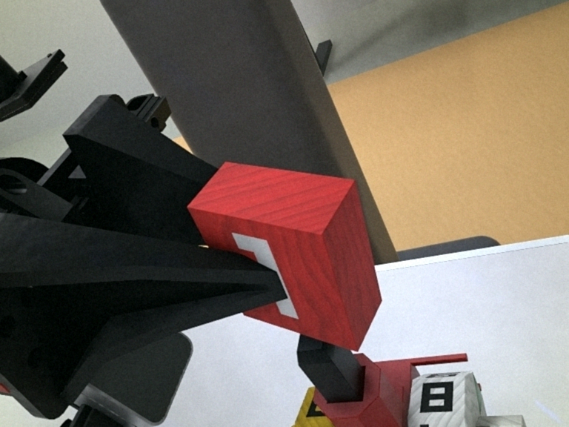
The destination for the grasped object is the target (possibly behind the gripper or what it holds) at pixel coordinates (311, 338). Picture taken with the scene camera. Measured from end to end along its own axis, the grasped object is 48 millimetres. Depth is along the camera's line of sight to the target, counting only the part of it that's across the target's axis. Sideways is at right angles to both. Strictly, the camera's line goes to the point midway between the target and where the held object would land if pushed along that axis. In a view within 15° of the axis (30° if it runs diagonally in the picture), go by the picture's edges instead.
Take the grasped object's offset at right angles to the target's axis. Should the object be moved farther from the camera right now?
No
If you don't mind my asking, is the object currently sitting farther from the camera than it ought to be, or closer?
farther
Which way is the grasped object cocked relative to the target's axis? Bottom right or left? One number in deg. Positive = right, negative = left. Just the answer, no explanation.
-9
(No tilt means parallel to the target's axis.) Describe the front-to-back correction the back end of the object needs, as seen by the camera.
Leaning away from the camera
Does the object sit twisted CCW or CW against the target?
It sits twisted 14° CW.
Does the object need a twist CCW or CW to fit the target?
It needs a 14° twist CCW.
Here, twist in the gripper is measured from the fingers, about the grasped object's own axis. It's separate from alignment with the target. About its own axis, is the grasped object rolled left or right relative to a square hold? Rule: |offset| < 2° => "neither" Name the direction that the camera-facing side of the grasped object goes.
left
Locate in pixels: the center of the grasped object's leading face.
(310, 308)
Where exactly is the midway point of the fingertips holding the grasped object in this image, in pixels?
(299, 250)
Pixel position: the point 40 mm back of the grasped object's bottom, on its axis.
(276, 216)
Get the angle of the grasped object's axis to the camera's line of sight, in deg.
39°
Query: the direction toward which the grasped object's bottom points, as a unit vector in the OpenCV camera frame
[0.26, 0.72, 0.65]
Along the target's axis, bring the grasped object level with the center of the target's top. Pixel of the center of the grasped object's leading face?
(319, 320)
